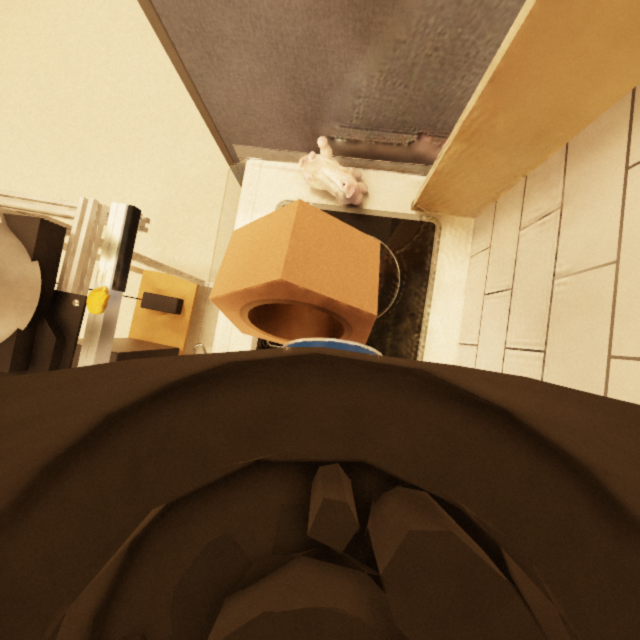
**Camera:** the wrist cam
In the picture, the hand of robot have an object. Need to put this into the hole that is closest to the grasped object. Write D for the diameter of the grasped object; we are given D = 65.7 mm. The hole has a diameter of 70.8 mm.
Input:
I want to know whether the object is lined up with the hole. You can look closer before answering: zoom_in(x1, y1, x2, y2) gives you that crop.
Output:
zoom_in(210, 160, 510, 460)
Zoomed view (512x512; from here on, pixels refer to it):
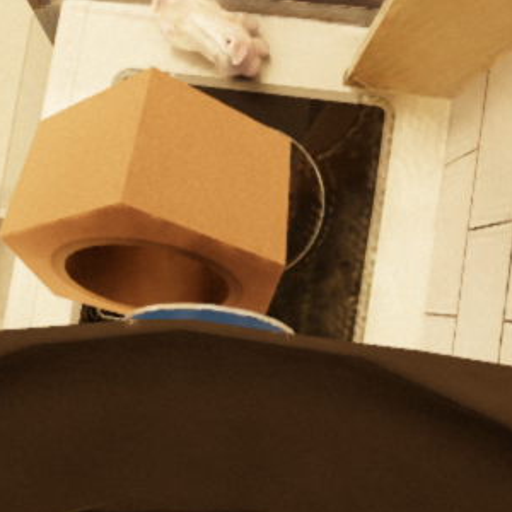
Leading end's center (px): [207, 334]
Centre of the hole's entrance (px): [147, 284]
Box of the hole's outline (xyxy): [64, 244, 229, 312]
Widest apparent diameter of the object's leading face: 175 px
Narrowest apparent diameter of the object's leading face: 52 px
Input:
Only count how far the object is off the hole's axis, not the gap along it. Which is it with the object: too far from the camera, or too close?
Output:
Too close to the camera, 12.6 mm.
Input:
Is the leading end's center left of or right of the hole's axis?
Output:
Right
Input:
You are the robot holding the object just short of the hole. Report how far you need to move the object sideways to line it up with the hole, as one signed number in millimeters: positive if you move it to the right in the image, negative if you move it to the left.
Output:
-27.2 mm
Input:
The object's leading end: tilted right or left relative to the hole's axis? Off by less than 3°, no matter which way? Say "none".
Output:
none
